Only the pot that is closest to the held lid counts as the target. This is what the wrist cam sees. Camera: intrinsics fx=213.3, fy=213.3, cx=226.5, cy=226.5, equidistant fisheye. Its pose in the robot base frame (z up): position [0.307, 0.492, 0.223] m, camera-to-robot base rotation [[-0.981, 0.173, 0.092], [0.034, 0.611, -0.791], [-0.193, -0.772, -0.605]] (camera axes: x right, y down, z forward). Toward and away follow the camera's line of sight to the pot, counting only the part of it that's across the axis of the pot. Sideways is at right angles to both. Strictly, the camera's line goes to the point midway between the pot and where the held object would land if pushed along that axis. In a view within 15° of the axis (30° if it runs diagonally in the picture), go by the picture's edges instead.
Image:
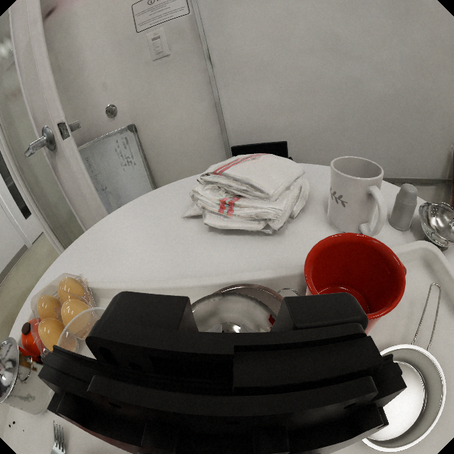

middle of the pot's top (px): (240, 327)
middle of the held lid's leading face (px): (228, 342)
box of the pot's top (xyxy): [188, 283, 296, 380]
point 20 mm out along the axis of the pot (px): (237, 317)
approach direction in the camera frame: [0.19, 0.77, 0.61]
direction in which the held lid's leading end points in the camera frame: [0.01, 0.68, 0.73]
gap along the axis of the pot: 15.2 mm
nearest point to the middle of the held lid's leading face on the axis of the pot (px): (238, 319)
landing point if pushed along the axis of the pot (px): (231, 348)
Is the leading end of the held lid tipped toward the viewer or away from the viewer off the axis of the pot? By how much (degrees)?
away, 12°
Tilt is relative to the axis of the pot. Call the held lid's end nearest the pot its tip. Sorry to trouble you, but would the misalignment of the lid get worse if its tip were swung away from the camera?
Yes
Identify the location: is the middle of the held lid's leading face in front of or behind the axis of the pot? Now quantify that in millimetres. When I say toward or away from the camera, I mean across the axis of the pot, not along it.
in front, 16.2 mm
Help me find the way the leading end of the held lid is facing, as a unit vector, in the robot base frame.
[0.18, -0.16, -0.97]
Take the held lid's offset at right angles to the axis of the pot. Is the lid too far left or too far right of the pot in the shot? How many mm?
Left, 15.0 mm
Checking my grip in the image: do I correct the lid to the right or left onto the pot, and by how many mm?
Right, 15.0 mm
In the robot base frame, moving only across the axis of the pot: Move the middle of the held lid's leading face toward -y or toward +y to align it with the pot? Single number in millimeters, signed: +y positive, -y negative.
-20.1
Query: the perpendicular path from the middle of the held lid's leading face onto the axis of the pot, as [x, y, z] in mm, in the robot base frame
[-9.2, -20.1, 0.0]
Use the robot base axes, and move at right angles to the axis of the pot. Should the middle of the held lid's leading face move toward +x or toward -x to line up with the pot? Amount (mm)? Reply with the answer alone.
-x, 9.2 mm
